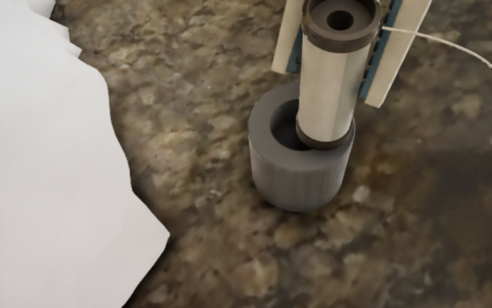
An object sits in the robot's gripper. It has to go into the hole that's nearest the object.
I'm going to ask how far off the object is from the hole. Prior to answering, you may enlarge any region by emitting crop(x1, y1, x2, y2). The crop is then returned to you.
crop(200, 0, 450, 250)
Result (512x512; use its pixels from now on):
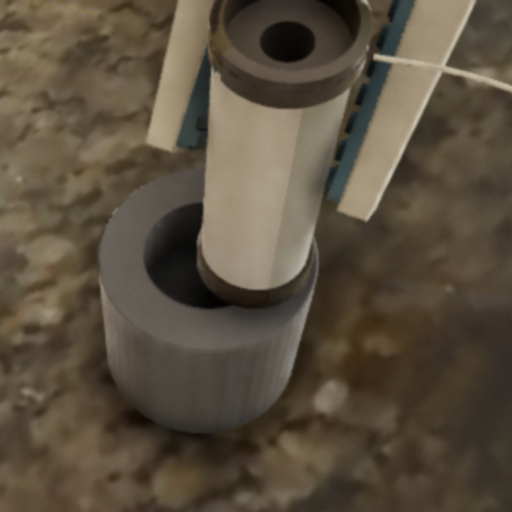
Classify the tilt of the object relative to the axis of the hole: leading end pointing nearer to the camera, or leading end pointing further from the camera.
Further
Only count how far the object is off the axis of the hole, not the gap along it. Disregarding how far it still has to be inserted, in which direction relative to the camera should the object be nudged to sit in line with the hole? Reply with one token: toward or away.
away
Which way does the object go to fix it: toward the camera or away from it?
Away from the camera, 0.8 mm.
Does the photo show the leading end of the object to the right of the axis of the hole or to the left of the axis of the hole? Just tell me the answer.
Right
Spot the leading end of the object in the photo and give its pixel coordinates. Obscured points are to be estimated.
(253, 261)
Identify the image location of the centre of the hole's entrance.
(207, 253)
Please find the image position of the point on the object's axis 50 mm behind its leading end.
(284, 66)
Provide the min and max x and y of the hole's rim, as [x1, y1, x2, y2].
[143, 202, 272, 308]
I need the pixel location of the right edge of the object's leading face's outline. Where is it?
(310, 267)
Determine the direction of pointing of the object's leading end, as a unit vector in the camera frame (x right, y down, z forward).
[0.07, 0.46, 0.88]
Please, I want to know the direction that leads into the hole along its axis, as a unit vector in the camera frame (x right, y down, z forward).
[0.06, 0.50, 0.87]
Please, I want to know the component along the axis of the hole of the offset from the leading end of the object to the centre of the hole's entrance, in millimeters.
0.3 mm
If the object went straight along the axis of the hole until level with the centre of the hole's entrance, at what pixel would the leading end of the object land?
(253, 262)
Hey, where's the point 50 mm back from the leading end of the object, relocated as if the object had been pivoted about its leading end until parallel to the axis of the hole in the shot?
(286, 56)
